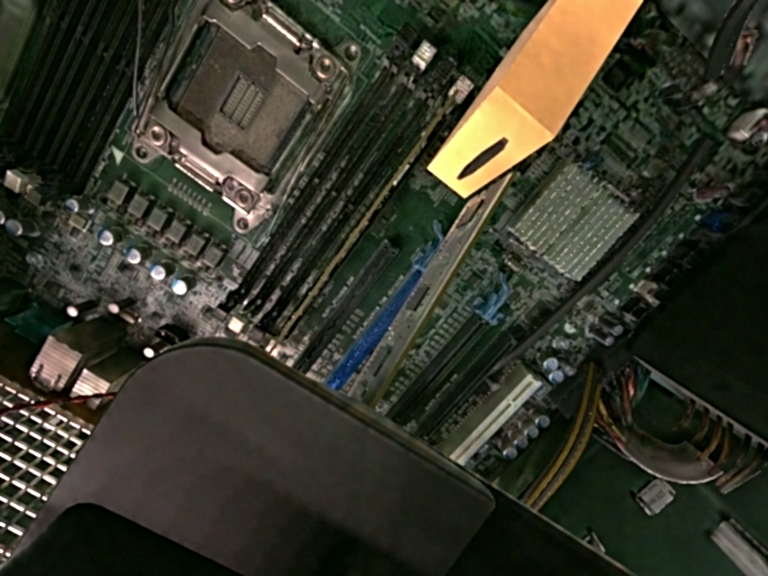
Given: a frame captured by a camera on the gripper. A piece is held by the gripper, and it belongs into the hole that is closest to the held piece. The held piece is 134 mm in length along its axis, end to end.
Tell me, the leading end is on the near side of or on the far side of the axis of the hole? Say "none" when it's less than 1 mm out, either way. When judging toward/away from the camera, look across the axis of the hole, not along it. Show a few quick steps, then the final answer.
Leading end at x=490, y=188, hole at x=478, y=162
Gap along the axis ≈ 4.8 mm
Pushed straight in, it lands at x=496, y=178
Its miss has a component of 3.9 px to the far side
Scale that way ≈ 1.69 px/mm
Offset = 3.9 / 1.69 = 2.3 mm
=> far side

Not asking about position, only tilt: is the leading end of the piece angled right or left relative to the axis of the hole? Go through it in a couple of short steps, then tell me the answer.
Leading end at x=490, y=188
50 mm back along its center line: x=417, y=306
If it were straight, that would be at x=413, y=304
The difference has a component of 4.3 px right
At about 3.0 px/mm, that's 4.3 / 3.0 = 1.4 mm
Its tail end leans asin(1.4 / 50) = 2° that way, so its leading end points left
=> left
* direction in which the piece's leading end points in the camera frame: [0.53, -0.83, 0.15]
